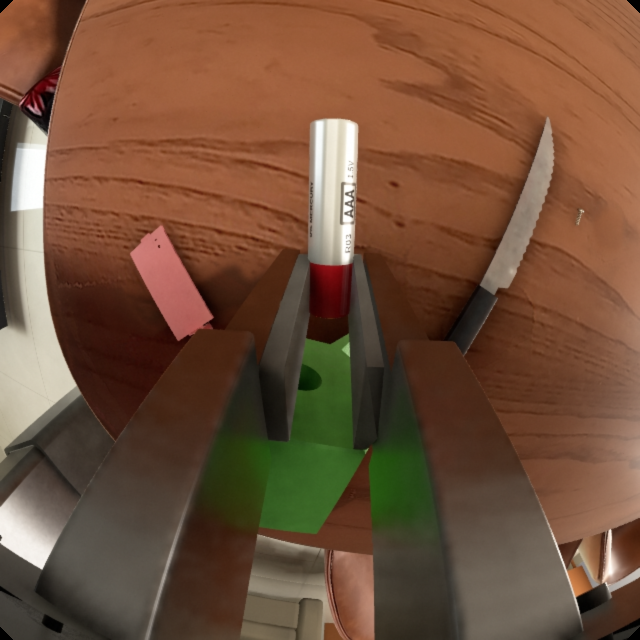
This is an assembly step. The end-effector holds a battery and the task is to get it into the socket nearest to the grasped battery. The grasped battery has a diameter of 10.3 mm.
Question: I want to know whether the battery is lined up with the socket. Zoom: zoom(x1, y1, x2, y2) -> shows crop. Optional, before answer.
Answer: zoom(190, 160, 520, 490)
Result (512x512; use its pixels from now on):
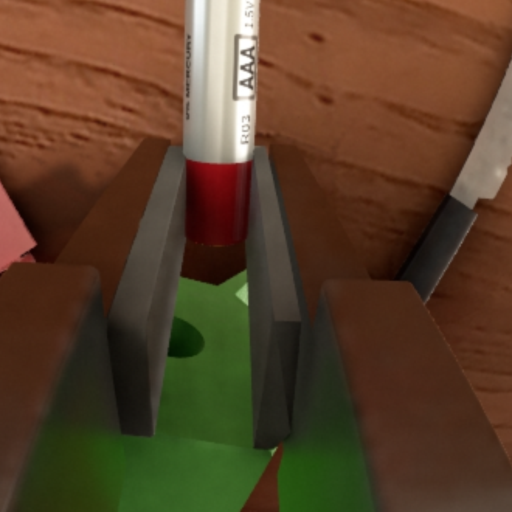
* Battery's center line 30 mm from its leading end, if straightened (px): [278, 52]
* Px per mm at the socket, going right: 6.1
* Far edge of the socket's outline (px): [173, 315]
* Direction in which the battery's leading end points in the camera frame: [-0.02, 0.92, 0.40]
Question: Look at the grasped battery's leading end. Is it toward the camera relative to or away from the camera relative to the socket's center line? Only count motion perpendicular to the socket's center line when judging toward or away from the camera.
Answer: Away
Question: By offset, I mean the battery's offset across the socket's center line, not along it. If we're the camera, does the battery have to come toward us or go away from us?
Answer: toward us
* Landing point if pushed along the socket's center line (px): [184, 331]
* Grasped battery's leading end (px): [215, 240]
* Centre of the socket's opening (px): [166, 333]
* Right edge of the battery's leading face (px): [248, 242]
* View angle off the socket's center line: 59 deg
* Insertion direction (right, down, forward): [-0.29, 0.90, 0.33]
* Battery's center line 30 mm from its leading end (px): [221, 41]
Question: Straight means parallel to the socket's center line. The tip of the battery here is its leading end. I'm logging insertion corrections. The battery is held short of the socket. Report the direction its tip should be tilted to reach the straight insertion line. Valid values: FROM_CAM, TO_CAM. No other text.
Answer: TO_CAM
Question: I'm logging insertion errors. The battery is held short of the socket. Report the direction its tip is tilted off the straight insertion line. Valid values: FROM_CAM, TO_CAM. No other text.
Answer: FROM_CAM
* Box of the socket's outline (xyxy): [127, 311, 204, 357]
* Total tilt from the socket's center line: 16 deg
